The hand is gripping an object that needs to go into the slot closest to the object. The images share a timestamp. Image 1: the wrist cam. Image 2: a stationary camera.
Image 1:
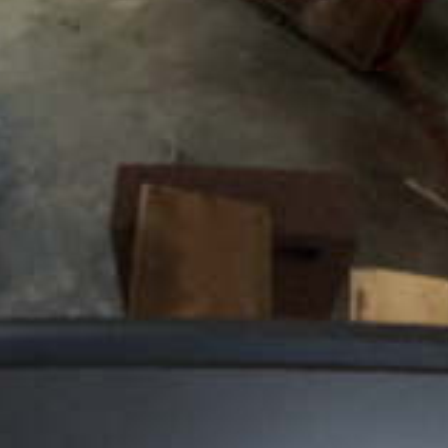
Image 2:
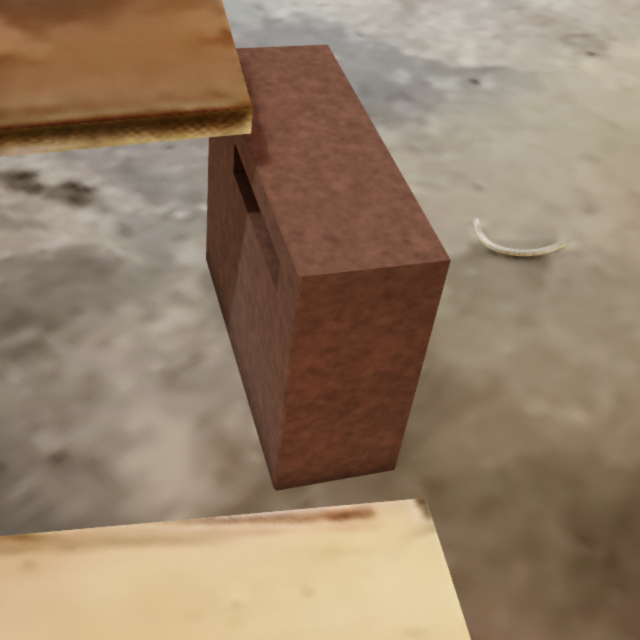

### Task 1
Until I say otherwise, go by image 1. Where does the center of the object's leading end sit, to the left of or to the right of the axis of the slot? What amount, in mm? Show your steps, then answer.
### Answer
Leading end at [206, 200], slot at [258, 251]
Gap along the axis ≈ 1.6 mm
Pushed straight in, it lands at [206, 196]
Its miss has a component of 52.1 px left
Scale that way ≈ 2.82 px/mm
Offset = 52.1 / 2.82 = 18.5 mm
Answer: Left, 18.5 mm
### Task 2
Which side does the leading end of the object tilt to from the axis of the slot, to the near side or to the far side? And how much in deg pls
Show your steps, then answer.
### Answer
Leading end at [206, 200]
30 mm back along its center line: [203, 274]
If it were straight, that would be at [203, 272]
The difference has a component of 2.2 px to the far side
At about 1.8 px/mm, that's 2.2 / 1.8 = 1.2 mm
Its rear end leans asin(1.2 / 30) = 2° that way, so its leading end points to the near side
Answer: Near side, 2°
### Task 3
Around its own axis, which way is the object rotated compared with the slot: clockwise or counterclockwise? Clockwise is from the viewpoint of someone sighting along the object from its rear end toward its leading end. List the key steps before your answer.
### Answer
Across its leading end, its midline runs from [140, 190] to [270, 210]
Matched to the slot, that would run from [140, 198] to [273, 203]
So it's rolled about 12° clockwise
Answer: Clockwise
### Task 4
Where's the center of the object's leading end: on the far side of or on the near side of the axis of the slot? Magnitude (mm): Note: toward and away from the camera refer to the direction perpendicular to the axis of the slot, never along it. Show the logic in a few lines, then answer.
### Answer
Image 1: leading end at [206, 200], slot at [258, 251]
Image 2: leading end at [234, 50], slot at [254, 213]
Let g be the gap along the axis, d the offset away from image 1's camera, and s the offset to the right in image 1
s ≈ -18.5 mm
In image 1 it looks -18.0 mm out along the axis: 0.8 g + 0.59 d + 0.03 s = -18.0
In image 2 it looks -36.5 mm across the axis (down is positive): 0.81 d + 0.59 s = -36.5
Solving: g = 1.5 mm, d = -31.6 mm
Answer: Near side, 31.6 mm
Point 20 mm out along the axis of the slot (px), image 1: [258, 295]
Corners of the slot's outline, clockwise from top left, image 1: [197, 242], [320, 248], [316, 261], [197, 256]
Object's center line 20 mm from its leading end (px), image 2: [145, 57]
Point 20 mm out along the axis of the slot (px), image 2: [168, 221]
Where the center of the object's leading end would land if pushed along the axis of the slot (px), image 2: [241, 50]
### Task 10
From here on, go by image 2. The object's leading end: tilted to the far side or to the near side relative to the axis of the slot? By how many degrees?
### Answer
Near side, 1°
